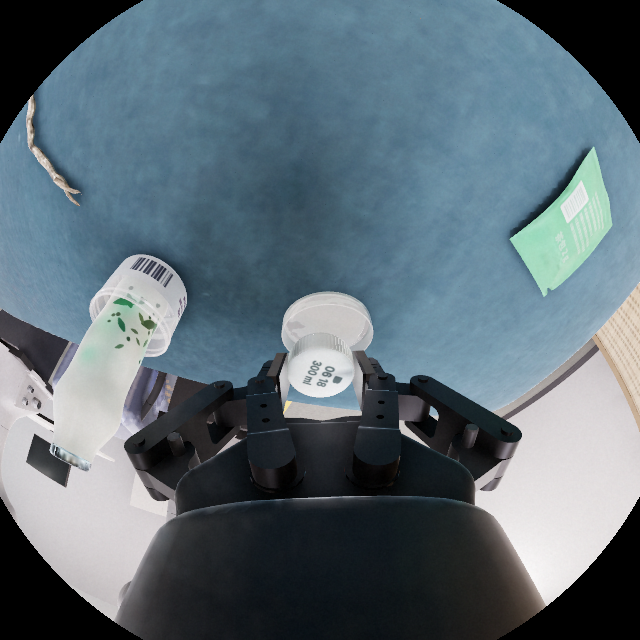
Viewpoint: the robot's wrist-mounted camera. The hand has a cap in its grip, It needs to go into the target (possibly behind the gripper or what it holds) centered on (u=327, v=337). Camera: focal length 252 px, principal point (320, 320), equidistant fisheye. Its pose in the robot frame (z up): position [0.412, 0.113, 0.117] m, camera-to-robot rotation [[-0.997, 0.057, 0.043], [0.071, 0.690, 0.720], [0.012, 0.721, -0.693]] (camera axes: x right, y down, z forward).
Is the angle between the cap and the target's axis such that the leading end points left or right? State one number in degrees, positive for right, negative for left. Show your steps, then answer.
Leading end at (320, 357)
10 mm back along its center line: (320, 367)
If it were straight, that would be at (320, 370)
The difference has a component of 0.3 px right
At about 1.63 px/mm, that's 0.3 / 1.63 = 0.2 mm
Its back end leans asin(0.2 / 10) = 1° that way, so its leading end points left
=> -1
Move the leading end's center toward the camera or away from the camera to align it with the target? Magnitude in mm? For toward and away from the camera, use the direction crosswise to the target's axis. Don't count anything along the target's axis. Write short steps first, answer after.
Leading end at (320, 357), target at (327, 337)
Gap along the axis ≈ 11.0 mm
Pushed straight in, it lands at (320, 344)
Its miss has a component of 6.0 px away from the camera
Scale that way ≈ 0.95 px/mm
Offset = 6.0 / 0.95 = 6.3 mm
=> toward, 6.3 mm
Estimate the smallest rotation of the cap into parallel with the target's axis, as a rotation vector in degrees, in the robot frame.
[-17, 2, 0]
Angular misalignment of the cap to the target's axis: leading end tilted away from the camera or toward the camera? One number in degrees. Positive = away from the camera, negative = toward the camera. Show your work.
Leading end at (320, 357)
10 mm back along its center line: (320, 367)
If it were straight, that would be at (320, 370)
The difference has a component of 2.5 px toward the camera
At about 0.87 px/mm, that's 2.5 / 0.87 = 2.9 mm
Its back end leans asin(2.9 / 10) = 17° that way, so its leading end points away from the camera
=> 17
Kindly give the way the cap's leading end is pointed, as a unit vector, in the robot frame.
[0.03, 0.29, -0.96]
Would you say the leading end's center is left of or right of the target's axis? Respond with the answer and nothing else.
left
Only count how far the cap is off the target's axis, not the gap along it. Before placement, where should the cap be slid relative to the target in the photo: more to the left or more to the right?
It should be slid more to the right.
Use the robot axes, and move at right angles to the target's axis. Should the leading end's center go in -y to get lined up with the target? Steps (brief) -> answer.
Move right ≈ 5.0 mm, along [-1.00, 0.04, 0.00]
Move away from the camera ≈ -6.3 mm, along [0.04, 1.00, 0.00]
y: 5.0 × 0.04 + -6.3 × 1.0 = -6.1 mm
=> yes
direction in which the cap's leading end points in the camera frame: [-0.02, -0.49, 0.87]
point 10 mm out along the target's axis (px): (328, 350)
